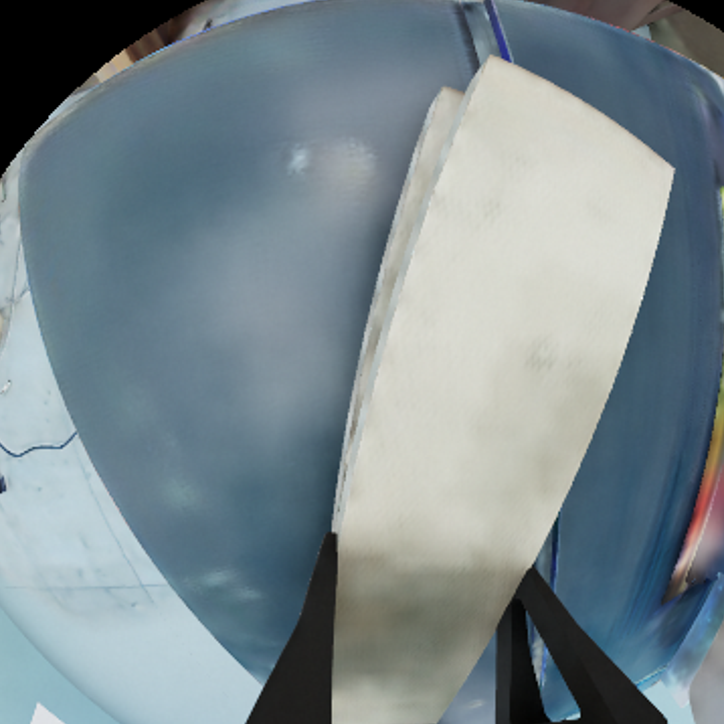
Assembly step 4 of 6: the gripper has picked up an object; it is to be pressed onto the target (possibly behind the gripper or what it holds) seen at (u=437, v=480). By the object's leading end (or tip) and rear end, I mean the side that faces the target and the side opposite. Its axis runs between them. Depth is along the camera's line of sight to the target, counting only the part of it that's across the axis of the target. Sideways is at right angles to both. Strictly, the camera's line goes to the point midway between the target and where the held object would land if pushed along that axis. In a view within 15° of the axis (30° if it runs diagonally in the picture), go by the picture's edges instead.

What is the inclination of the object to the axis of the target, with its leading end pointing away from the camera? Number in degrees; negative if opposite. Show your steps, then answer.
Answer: If it were straight, the object would be seen about 36° from end-on
It's seen about 33° from end-on
Its rear end leans 36 - 33 = 3° closer to the camera, so its leading end points farther from the camera
So: +3

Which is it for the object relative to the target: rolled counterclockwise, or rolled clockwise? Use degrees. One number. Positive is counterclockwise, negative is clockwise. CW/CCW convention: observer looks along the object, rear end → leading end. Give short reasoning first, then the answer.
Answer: Across its leading end, its midline runs from x=345, y=475 to x=527, y=505
Matched to the target, that would run from x=344, y=480 to x=529, y=501
So it's rolled about 3° clockwise
So: -3

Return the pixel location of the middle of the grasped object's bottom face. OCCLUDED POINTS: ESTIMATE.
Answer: x=445, y=492

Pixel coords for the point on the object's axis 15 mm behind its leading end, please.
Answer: x=458, y=518

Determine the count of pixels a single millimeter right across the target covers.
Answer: 3.0

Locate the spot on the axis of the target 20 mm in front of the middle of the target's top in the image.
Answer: x=454, y=515

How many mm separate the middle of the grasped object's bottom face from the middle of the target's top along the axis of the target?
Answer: 8.8 mm

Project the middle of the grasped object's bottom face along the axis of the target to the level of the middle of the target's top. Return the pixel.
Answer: x=438, y=478

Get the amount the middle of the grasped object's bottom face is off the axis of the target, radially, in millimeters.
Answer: 0.8 mm
